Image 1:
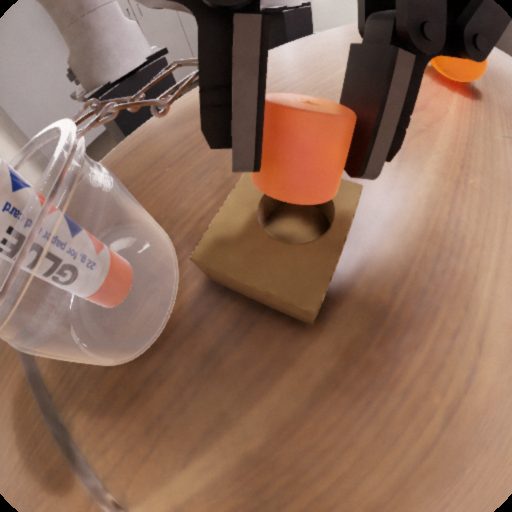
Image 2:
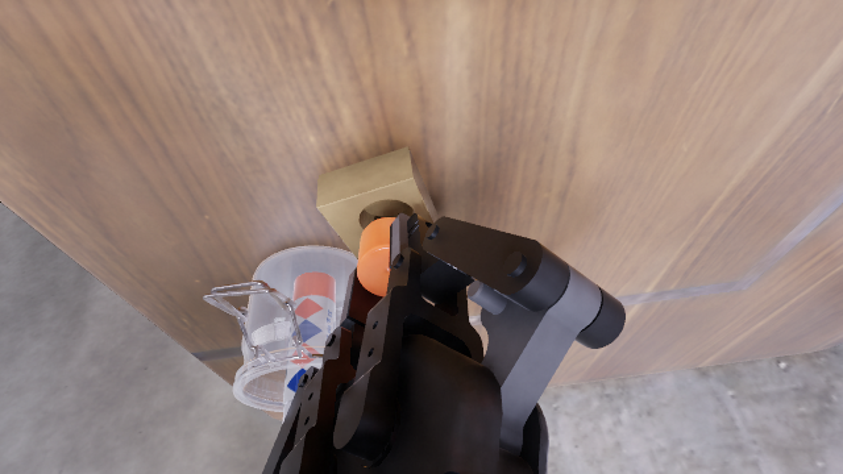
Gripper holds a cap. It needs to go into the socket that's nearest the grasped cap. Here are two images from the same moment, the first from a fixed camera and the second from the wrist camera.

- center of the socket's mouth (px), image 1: (296,208)
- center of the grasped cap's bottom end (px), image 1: (294,179)
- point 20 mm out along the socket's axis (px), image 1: (293,169)
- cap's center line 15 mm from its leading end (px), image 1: (302,134)
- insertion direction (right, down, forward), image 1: [0.17, 0.42, 0.89]
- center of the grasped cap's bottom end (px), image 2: (389,242)
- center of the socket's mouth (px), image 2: (387,219)
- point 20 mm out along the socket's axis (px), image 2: (390,251)
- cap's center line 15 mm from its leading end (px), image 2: (389,260)
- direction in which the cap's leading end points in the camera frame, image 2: [-0.06, -0.50, 0.87]
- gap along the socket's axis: 15.1 mm
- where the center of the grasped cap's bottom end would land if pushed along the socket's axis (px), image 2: (387,218)
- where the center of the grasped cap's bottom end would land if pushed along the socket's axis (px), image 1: (296,208)
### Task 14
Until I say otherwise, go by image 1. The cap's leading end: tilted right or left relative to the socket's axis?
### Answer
left
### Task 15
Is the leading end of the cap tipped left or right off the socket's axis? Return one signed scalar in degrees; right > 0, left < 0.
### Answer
-11.9
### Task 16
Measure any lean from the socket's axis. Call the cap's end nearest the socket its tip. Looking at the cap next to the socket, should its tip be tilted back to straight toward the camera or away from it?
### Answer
Its tip should be tilted back away from the camera.
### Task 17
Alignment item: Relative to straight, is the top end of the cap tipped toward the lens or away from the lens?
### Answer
The top end is tipped 18.4° away from the lens.
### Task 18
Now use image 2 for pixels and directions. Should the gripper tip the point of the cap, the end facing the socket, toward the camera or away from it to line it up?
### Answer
Toward the camera
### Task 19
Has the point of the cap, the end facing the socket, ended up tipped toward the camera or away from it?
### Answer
Away from it
